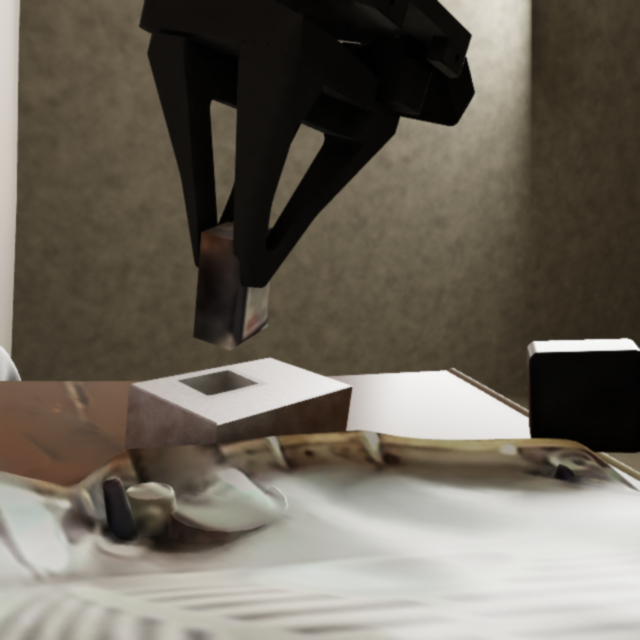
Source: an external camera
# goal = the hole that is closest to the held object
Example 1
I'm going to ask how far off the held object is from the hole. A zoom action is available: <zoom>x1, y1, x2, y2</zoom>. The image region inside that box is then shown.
<zoom>50, 180, 340, 470</zoom>
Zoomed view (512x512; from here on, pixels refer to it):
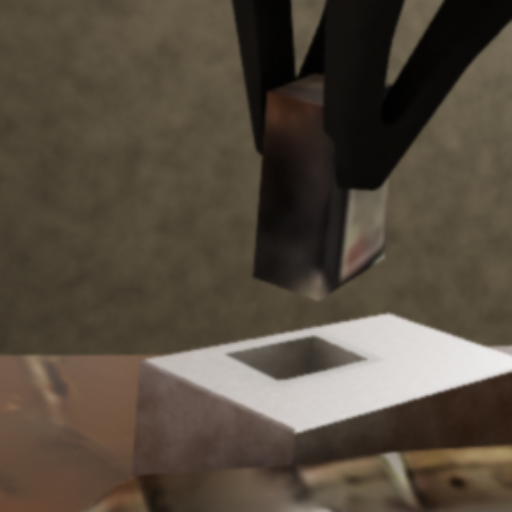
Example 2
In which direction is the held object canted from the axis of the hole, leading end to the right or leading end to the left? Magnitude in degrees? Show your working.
Leading end at x=320, y=267
20 mm back along its center line: x=322, y=179
If it were straight, that would be at x=330, y=176
The difference has a component of 7.4 px to the left
At about 4.8 px/mm, that's 7.4 / 4.8 = 1.5 mm
Its rear end leans asin(1.5 / 20) = 4° that way, so its leading end points to the right
Final answer: right, 4°
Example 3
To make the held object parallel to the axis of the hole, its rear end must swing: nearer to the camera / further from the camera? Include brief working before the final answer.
If it were straight, the held object would be seen about 77° from end-on
It's seen about 66° from end-on
Its rear end leans 77 - 66 = 11° nearer to the camera, so its leading end points further from the camera
Final answer: further
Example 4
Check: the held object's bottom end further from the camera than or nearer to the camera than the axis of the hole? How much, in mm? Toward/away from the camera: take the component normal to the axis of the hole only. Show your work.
Leading end at x=320, y=267, hole at x=298, y=356
Gap along the axis ≈ 28.9 mm
Pushed straight in, it lands at x=307, y=394
Its miss has a component of 36.5 px nearer to the camera
Scale that way ≈ 1.39 px/mm
Offset = 36.5 / 1.39 = 26.3 mm
Final answer: nearer, 26.3 mm
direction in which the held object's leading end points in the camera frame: [-0.07, 0.92, 0.39]
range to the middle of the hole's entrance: 27.6 cm
